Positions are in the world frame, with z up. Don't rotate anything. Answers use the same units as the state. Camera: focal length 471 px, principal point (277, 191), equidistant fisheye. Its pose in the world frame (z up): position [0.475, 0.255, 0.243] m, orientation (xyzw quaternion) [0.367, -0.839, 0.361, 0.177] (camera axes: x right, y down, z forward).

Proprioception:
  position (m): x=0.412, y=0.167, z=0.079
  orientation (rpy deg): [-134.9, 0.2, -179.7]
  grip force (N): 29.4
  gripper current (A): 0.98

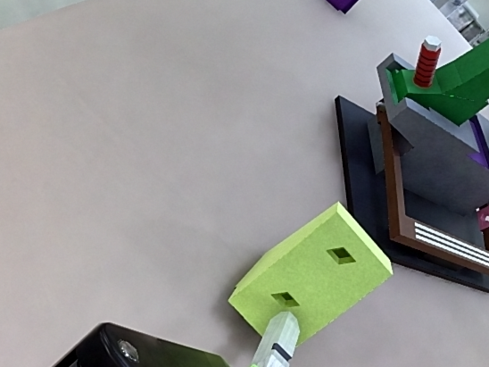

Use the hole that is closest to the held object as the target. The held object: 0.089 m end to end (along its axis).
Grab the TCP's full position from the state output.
x=0.412, y=0.167, z=0.079
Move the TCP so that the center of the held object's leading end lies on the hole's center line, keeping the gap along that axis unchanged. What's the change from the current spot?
x=0.007, y=-0.001, z=0.002
